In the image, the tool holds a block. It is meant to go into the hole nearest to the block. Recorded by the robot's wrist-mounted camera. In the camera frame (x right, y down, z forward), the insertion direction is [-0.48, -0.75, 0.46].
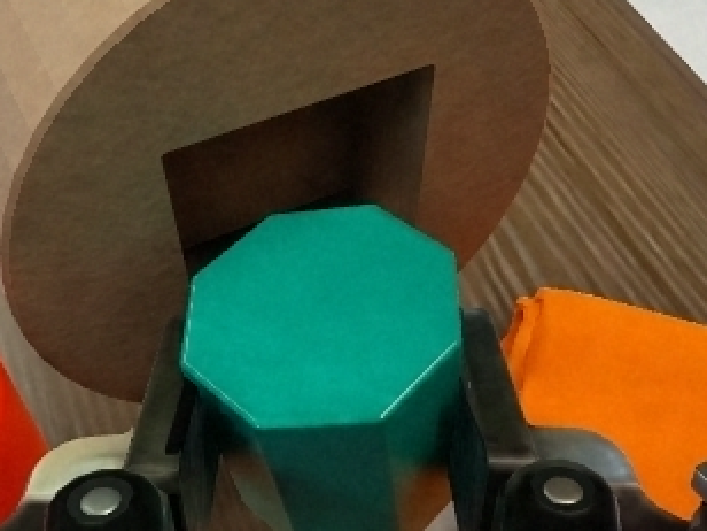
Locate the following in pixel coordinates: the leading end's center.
(338, 296)
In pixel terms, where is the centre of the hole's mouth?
(308, 219)
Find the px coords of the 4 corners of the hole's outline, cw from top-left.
(160, 154), (435, 62), (411, 264), (204, 349)
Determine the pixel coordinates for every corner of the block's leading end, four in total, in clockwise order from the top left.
(259, 213), (383, 200), (400, 362), (302, 371)
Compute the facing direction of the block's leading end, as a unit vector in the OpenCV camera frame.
[-0.04, -0.81, 0.58]
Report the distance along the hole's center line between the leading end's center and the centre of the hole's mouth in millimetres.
8 mm
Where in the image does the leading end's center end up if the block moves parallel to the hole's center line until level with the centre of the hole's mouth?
(316, 263)
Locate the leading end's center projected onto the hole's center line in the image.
(332, 253)
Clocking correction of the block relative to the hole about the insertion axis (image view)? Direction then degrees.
CW 7 deg
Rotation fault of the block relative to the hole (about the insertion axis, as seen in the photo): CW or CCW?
CCW
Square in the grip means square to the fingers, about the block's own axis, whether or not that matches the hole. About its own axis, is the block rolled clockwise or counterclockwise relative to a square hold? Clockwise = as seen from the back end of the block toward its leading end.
Counterclockwise
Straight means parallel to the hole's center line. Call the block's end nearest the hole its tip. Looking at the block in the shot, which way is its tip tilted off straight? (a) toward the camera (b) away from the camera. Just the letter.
b
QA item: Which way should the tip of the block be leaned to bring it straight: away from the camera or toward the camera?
The tip should be leaned 13° toward the camera.
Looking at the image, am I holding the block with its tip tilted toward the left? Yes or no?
No
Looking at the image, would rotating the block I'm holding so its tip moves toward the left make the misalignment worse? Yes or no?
No
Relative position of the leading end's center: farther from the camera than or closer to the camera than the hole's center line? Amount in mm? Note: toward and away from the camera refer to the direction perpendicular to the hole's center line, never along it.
Farther, 11 mm
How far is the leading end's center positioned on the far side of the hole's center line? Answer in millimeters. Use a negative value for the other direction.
11
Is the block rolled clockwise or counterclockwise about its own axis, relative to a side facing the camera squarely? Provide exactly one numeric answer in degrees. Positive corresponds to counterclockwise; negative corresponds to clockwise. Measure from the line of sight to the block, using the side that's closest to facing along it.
6
